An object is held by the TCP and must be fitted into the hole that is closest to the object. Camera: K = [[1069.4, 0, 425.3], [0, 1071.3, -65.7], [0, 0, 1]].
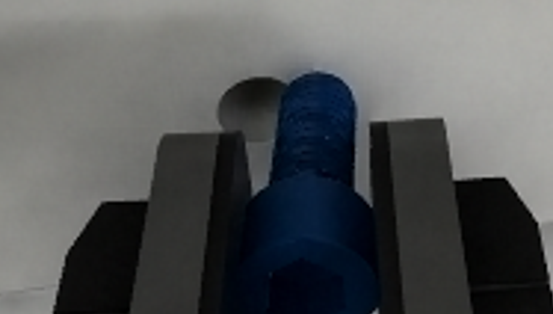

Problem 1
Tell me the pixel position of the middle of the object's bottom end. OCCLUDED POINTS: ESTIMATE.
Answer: (318, 103)
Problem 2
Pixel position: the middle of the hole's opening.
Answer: (259, 112)
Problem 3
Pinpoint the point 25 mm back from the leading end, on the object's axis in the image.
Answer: (307, 271)
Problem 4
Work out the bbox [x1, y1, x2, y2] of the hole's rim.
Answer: [218, 79, 300, 144]
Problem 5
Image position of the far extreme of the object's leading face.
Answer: (320, 134)
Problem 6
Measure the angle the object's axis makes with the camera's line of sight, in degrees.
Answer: 36 degrees
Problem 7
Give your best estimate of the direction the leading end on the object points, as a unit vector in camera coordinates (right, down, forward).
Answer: [-0.05, -0.45, 0.89]
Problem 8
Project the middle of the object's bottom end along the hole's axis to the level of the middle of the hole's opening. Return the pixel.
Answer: (317, 95)
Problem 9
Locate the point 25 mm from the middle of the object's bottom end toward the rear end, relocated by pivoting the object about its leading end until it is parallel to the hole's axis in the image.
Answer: (341, 277)
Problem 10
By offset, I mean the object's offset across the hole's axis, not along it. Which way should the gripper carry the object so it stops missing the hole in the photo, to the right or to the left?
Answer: It should carry it to the left.
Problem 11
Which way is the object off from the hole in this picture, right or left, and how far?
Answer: Right, 6.5 mm
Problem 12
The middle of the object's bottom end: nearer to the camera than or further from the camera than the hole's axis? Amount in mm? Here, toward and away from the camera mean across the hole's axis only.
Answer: nearer, 1.3 mm
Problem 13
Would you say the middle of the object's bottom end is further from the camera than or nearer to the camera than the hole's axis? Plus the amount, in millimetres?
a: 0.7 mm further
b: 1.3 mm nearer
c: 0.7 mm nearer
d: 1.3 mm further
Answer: b
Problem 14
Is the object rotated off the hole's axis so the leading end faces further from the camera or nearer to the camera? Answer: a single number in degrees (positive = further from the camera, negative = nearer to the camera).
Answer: 2
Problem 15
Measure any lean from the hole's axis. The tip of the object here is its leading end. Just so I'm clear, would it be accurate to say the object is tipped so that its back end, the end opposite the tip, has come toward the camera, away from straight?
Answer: Yes
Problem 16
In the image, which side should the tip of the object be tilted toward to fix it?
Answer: Left
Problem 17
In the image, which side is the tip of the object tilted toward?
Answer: Right
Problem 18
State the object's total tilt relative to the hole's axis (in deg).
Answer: 7 degrees
